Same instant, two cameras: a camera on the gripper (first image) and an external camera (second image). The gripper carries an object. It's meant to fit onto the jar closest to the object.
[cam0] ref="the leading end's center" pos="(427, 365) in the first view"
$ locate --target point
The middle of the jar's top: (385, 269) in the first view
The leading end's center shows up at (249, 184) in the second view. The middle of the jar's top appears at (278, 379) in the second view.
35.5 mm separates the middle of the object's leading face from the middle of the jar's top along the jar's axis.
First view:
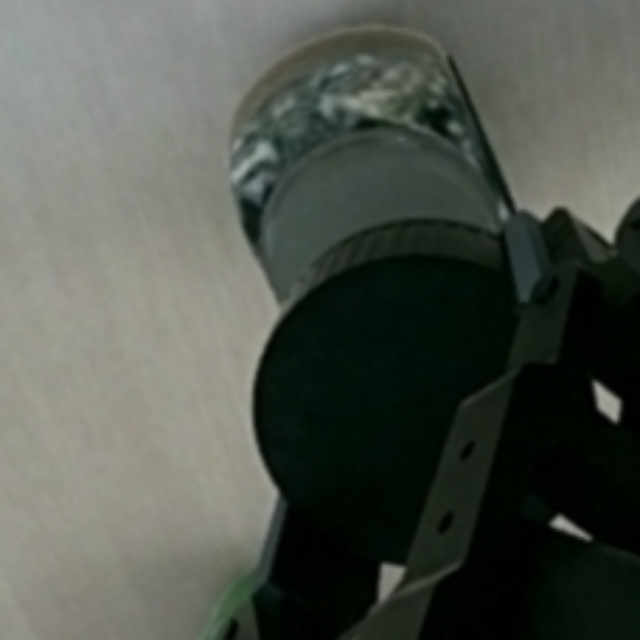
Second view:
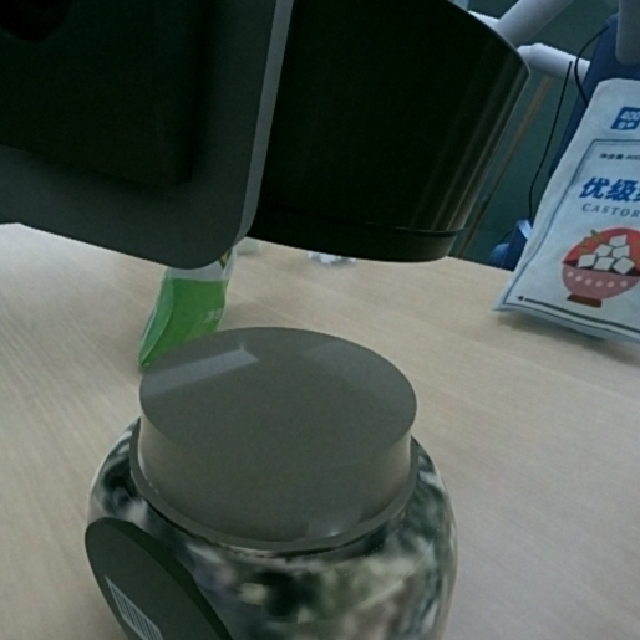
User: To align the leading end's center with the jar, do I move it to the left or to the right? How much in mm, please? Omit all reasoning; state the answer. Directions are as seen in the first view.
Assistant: left, 5.8 mm

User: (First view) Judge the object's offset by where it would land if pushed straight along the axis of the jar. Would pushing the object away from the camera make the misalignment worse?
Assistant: Yes

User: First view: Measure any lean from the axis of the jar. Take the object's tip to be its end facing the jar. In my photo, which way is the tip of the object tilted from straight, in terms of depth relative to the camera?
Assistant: Away from the camera

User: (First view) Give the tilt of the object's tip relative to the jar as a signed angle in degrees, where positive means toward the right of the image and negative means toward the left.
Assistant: +8°

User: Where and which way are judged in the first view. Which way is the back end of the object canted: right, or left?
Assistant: It's canted left.
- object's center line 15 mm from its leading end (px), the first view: (424, 405)
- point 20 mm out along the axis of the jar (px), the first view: (391, 315)
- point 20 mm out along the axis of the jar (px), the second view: (284, 282)
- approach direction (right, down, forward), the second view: [-0.05, 0.84, 0.54]
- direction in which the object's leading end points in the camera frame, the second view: [-0.24, 0.79, 0.56]
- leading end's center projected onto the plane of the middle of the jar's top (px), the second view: (247, 380)
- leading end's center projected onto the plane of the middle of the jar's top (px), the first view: (410, 276)

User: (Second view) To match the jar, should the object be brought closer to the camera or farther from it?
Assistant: Farther

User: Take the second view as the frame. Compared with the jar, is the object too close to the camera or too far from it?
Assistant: Too close

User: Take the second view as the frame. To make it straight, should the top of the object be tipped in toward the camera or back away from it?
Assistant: It should be tipped 3 degrees back away from the camera.

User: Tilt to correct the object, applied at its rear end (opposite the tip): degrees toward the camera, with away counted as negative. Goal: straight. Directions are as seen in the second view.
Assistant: -3°
